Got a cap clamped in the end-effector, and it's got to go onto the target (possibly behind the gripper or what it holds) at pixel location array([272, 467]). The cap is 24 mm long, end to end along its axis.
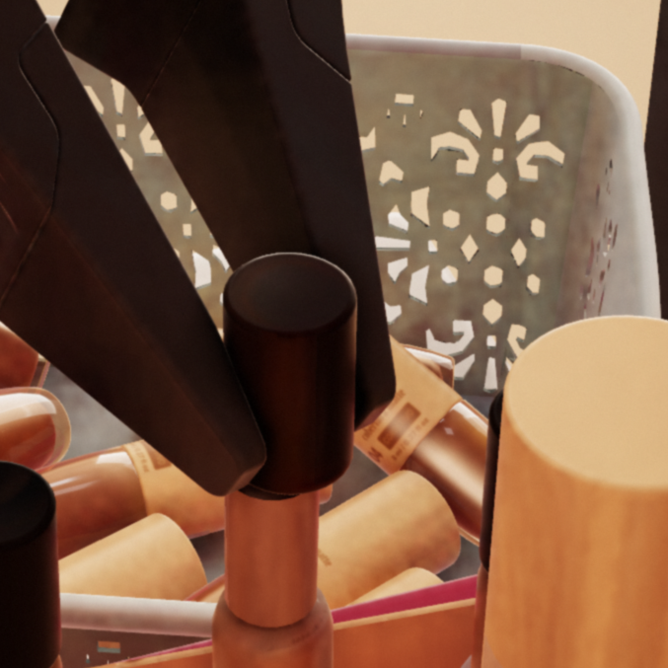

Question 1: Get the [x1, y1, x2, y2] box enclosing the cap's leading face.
[225, 409, 353, 497]

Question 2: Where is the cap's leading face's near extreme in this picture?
(288, 497)

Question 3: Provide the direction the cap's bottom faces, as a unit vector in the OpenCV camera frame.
[-0.01, 0.77, 0.64]

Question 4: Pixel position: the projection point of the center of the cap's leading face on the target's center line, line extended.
(272, 462)

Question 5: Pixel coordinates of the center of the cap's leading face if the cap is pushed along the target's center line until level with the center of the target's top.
(289, 458)

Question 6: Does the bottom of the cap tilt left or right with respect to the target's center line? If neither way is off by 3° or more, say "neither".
neither

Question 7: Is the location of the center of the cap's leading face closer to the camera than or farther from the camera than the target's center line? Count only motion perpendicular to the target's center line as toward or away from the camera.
Farther

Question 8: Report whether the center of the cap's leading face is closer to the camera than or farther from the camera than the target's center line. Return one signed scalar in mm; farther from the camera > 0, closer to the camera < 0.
1.6

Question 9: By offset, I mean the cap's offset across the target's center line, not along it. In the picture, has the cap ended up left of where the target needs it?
No
